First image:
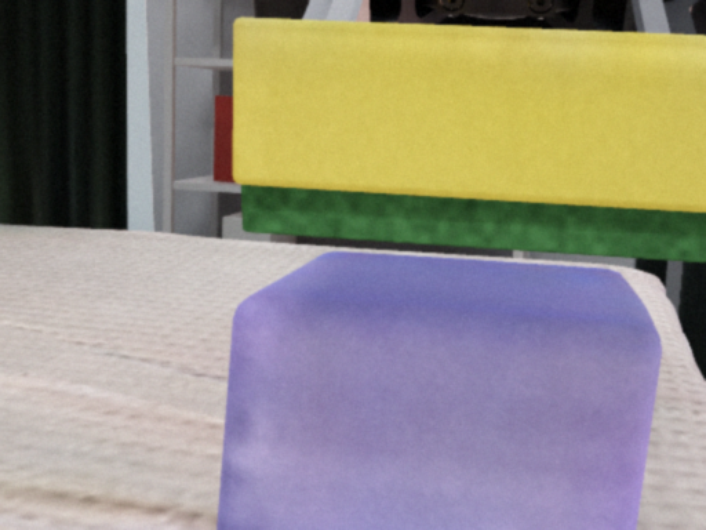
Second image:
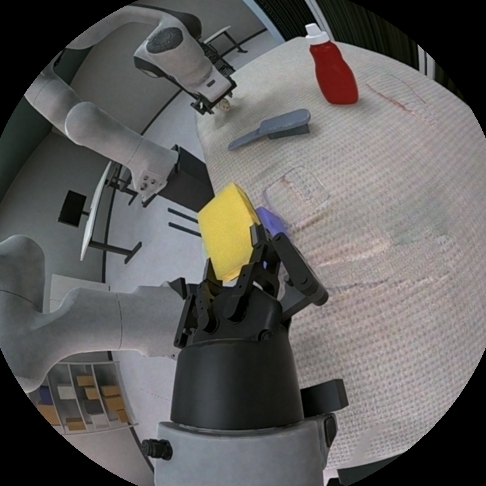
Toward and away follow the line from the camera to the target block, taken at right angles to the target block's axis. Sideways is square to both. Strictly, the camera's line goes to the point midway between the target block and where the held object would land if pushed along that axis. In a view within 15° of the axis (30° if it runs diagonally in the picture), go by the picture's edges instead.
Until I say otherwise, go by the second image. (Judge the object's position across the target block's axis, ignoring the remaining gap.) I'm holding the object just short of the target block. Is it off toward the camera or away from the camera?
It's off away from the camera.

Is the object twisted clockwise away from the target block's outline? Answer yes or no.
No

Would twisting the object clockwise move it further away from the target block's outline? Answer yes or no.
No

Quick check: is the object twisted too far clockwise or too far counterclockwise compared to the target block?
counterclockwise

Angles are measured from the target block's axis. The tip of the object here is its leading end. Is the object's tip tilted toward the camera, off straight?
Yes.

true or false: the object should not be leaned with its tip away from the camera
false
